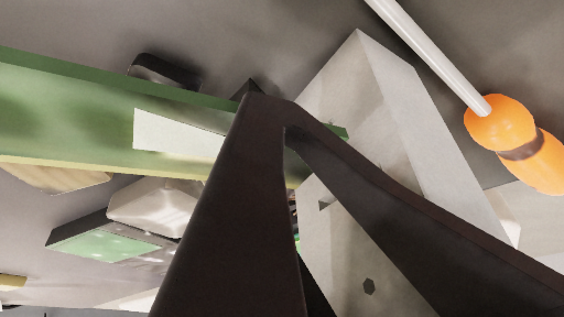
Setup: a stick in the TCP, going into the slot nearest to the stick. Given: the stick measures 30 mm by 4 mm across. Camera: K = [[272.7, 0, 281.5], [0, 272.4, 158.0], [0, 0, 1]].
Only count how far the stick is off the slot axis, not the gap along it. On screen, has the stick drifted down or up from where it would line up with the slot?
Up

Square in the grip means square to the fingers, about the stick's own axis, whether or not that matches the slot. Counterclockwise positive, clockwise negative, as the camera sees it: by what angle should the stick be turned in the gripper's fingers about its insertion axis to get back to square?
10°

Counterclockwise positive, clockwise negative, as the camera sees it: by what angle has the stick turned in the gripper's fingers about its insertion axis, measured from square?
-10°

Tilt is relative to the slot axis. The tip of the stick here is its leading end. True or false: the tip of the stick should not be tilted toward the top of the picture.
True

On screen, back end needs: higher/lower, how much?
Higher, 8°

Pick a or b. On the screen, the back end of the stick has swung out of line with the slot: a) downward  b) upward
a
